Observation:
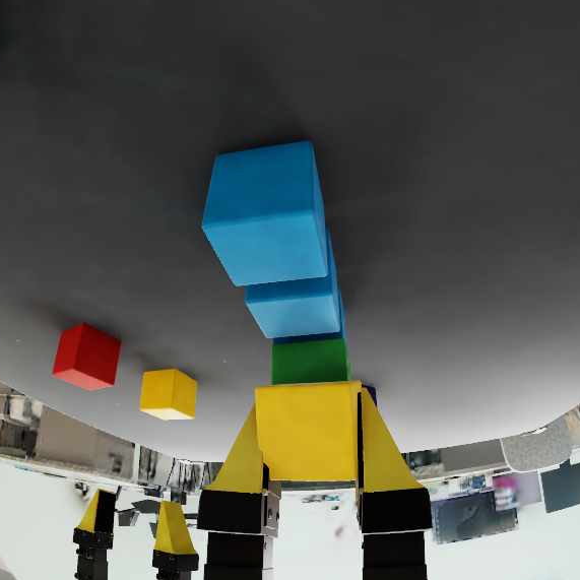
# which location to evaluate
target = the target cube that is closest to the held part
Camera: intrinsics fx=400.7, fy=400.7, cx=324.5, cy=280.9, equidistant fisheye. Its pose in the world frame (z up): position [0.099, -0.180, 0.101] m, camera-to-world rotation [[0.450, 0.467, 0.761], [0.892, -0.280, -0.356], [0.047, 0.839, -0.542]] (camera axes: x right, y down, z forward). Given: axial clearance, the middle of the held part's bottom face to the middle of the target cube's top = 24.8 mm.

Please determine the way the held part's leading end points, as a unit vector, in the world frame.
[-0.30, 0.14, -0.94]
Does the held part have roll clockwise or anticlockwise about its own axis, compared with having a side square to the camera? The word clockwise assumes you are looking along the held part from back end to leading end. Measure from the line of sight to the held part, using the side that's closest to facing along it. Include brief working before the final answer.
Across its leading end, its midline runs from (269,385) to (356,381)
Square to the camera, that would run from (267,385) to (356,380)
So it's rolled about 13° anticlockwise
=> Anticlockwise
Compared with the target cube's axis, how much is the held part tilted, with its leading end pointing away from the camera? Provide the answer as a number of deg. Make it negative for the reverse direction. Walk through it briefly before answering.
If it were straight, the held part would be seen about 72° from end-on
It's seen about 91° from end-on
Its back end leans 91 - 72 = 19° further from the camera, so its leading end points nearer to the camera
=> -19
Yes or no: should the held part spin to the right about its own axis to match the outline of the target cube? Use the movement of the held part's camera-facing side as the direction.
Yes
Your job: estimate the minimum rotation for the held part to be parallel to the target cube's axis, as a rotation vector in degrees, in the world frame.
[-8, -18, 0]
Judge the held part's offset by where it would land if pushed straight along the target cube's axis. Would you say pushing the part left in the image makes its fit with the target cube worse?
No
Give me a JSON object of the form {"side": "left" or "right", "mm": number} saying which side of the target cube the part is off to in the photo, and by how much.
{"side": "right", "mm": 5.0}
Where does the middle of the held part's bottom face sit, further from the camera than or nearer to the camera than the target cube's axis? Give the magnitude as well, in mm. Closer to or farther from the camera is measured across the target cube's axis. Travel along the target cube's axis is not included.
Nearer, 0.3 mm
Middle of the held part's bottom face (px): (311,383)
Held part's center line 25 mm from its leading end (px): (316,456)
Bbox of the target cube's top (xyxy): [243, 293, 341, 339]
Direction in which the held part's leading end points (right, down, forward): [-0.06, -0.97, 0.23]
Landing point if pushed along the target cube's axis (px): (309,318)
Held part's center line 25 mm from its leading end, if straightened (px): (314,457)
